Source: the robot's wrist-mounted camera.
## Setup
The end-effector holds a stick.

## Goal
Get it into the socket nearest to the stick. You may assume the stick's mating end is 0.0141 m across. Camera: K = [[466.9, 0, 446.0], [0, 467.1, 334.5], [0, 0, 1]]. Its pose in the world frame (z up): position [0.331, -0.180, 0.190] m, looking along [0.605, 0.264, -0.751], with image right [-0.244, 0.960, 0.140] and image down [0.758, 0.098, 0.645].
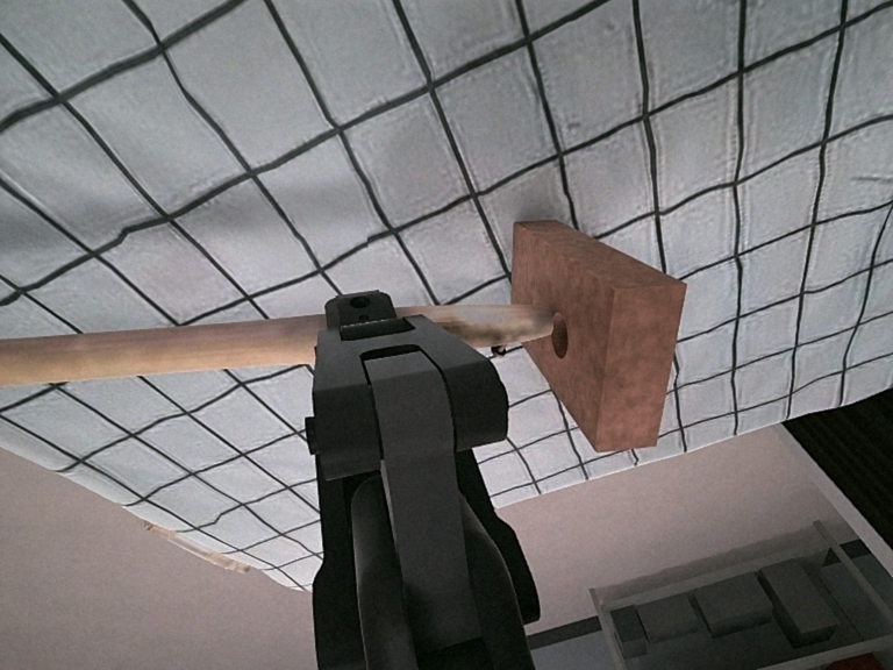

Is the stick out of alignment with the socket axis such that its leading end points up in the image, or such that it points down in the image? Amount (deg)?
0.0 deg
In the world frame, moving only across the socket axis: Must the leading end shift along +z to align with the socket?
Yes
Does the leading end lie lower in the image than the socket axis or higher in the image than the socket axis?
Higher
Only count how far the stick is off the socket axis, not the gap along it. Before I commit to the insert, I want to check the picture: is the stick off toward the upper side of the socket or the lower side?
It's off toward the upper side in the picture.
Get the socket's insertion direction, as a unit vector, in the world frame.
[-0.23, 0.97, 0.00]
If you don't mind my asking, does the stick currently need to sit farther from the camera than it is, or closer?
closer
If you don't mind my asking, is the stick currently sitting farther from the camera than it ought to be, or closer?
farther
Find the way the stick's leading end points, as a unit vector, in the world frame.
[-0.23, 0.97, 0.01]
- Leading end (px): [549, 320]
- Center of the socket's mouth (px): [559, 335]
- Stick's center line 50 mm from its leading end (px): [414, 331]
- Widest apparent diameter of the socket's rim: 47 px
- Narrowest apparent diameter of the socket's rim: 17 px
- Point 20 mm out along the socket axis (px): [505, 340]
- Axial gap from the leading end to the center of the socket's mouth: 1.7 mm
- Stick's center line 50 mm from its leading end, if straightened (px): [414, 331]
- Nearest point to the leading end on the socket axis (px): [554, 336]
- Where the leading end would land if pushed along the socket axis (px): [553, 320]
